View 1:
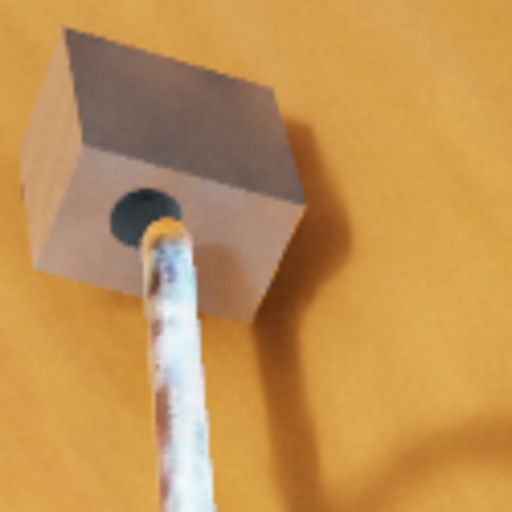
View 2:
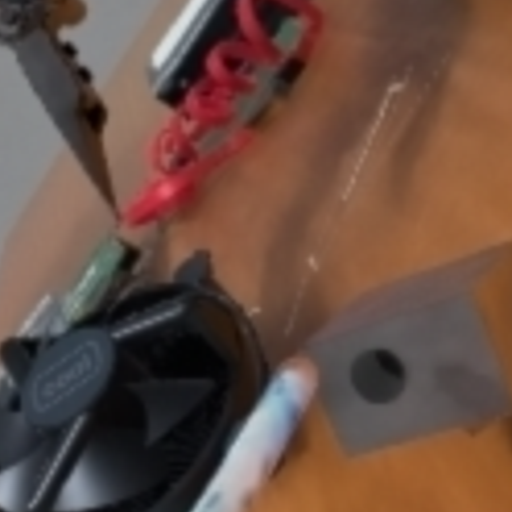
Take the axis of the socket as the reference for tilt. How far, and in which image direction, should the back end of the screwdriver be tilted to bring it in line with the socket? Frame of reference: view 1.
3° to the right
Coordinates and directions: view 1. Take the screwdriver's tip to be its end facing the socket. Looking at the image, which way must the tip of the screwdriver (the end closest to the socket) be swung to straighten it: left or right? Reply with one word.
left
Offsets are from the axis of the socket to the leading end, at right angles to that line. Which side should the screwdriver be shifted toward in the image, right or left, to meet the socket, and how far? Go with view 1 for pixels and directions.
Left, 2.3 mm
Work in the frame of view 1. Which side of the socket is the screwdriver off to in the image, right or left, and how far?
Right, 2.3 mm
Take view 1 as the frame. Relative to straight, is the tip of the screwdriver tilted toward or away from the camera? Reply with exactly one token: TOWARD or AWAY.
TOWARD
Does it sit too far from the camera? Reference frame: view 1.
No.
